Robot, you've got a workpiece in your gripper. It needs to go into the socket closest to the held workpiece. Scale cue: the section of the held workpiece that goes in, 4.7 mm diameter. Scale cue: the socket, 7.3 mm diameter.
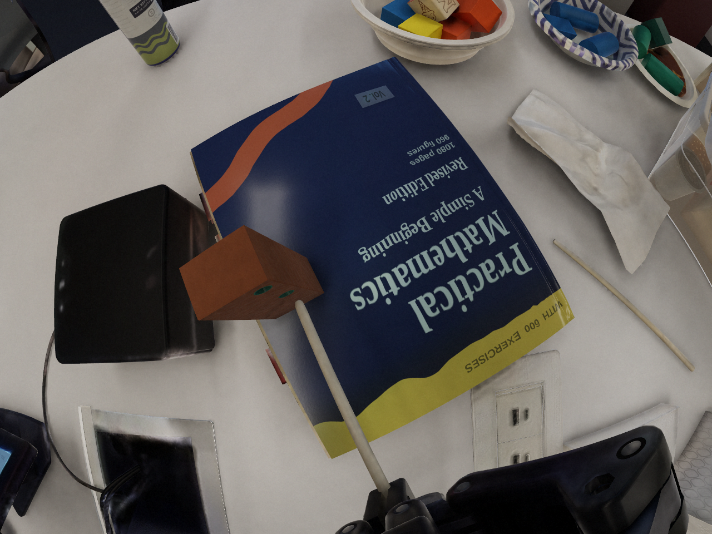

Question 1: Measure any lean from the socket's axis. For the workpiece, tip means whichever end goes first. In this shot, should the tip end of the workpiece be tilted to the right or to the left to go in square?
It should be tilted to the left.
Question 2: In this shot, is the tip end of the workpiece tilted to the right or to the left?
It's tilted to the right.
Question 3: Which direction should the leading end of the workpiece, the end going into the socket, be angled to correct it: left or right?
left
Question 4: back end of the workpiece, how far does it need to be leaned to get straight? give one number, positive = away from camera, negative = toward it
+18°
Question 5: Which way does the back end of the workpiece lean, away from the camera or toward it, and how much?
Toward the camera, 18 degrees.
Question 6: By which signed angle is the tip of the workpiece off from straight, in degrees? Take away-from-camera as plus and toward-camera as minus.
+18°
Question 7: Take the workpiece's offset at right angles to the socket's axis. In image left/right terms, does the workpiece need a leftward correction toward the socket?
Yes
